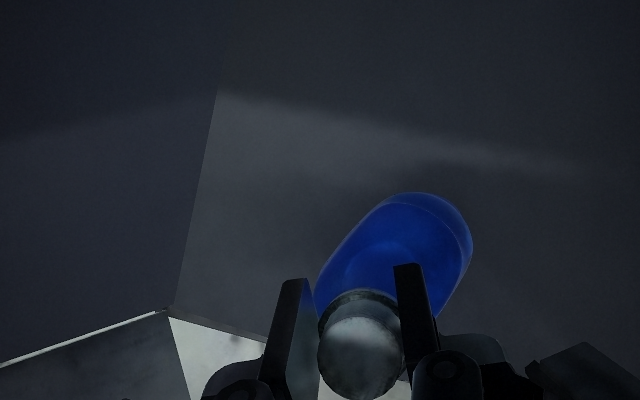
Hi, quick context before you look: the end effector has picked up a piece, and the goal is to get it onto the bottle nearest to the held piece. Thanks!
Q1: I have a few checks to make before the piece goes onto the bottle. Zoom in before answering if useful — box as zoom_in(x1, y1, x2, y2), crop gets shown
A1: zoom_in(290, 220, 460, 390)
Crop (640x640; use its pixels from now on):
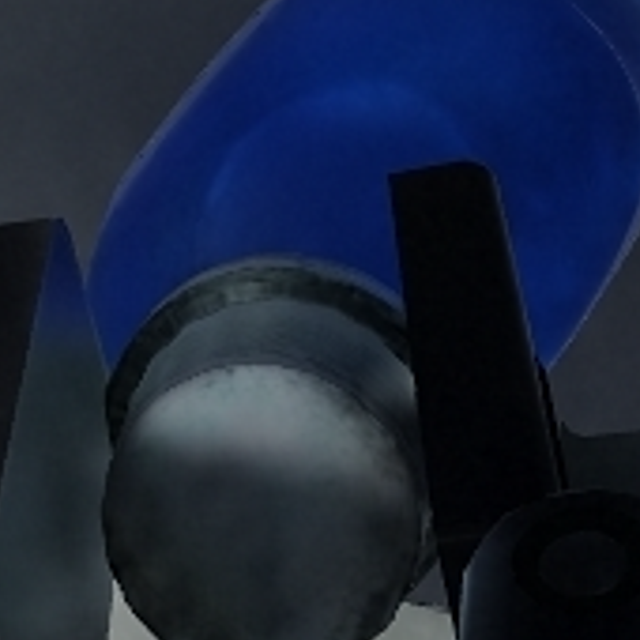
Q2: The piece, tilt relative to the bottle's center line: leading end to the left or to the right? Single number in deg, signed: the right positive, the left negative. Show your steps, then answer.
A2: Leading end at (286, 430)
20 mm back along its center line: (265, 504)
If it were straight, that would be at (246, 494)
The difference has a component of 18.9 px to the right
At about 15.98 px/mm, that's 18.9 / 15.98 = 1.2 mm
Its rear end leans asin(1.2 / 20) = 3° that way, so its leading end points to the left
=> -3
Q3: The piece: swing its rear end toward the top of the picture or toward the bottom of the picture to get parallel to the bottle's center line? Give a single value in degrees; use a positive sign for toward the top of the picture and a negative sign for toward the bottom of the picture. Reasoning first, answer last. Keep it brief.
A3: Leading end at (286, 430)
20 mm back along its center line: (265, 504)
If it were straight, that would be at (246, 494)
The difference has a component of 8.9 px toward the bottom of the picture
At about 16.19 px/mm, that's 8.9 / 16.19 = 0.5 mm
Its rear end leans asin(0.5 / 20) = 1° that way, so its leading end points toward the top of the picture
=> 1
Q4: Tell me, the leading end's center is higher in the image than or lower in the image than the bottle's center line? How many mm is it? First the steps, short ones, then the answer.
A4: Leading end at (286, 430), bottle at (316, 287)
Gap along the axis ≈ 21.8 mm
Pushed straight on, it lands at (320, 376)
Its miss has a component of 88.4 px toward the bottom of the picture
Scale that way ≈ 12.4 px/mm
Offset = 88.4 / 12.4 = 7.1 mm
=> Lower, 7.1 mm
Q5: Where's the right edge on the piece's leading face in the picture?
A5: (467, 435)
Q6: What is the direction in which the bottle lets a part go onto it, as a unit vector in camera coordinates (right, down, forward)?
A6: [0.20, 0.03, 0.98]
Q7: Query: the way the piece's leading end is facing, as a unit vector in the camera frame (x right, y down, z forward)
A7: [0.14, 0.00, 0.99]
